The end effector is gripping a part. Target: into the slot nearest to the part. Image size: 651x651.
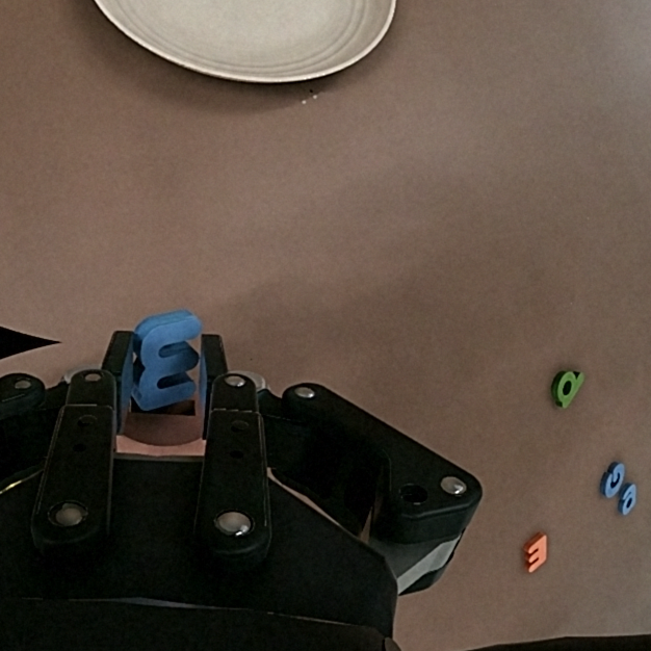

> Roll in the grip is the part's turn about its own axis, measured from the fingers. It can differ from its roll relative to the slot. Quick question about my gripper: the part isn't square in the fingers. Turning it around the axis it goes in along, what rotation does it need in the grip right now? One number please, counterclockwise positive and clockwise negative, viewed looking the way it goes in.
-27.3°
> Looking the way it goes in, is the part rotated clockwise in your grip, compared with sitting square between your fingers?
No
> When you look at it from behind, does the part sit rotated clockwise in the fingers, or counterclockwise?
counterclockwise
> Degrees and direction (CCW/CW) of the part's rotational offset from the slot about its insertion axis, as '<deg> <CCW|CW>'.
27.6 CCW
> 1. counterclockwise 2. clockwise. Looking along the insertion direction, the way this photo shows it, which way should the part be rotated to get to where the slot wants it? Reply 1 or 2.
2
